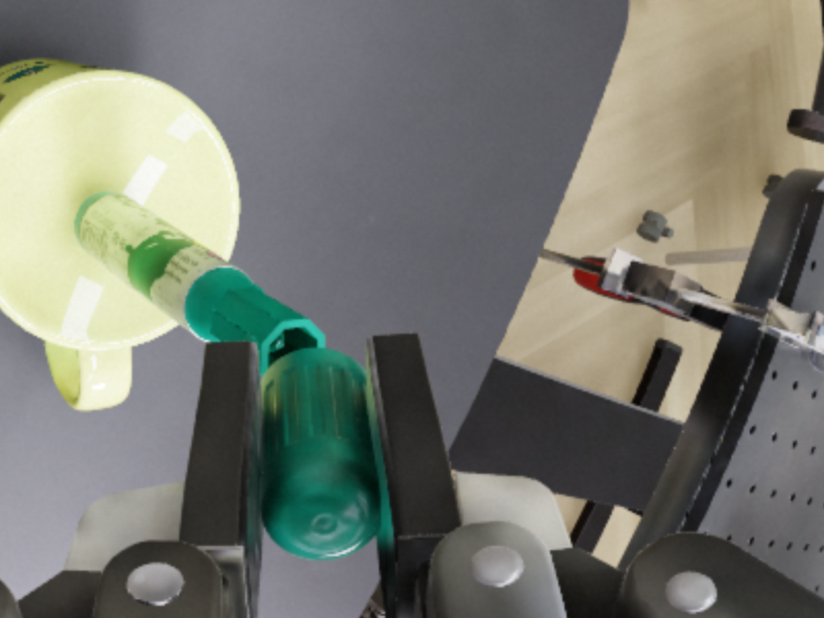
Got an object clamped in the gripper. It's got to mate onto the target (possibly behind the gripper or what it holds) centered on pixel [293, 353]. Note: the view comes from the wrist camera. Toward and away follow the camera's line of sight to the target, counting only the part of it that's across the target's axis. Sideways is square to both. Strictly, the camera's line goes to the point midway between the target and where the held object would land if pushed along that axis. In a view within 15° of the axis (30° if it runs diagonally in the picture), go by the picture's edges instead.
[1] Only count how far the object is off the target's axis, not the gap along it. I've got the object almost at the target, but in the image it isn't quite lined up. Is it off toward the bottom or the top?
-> bottom

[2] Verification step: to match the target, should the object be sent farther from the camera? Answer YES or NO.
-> YES

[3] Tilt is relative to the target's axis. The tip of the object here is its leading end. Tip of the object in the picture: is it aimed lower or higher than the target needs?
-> higher

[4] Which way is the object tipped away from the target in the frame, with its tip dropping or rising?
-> rising

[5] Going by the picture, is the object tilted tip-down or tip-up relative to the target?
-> tip-up

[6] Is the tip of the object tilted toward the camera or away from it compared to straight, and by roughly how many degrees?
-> Away from the camera, 19.0°
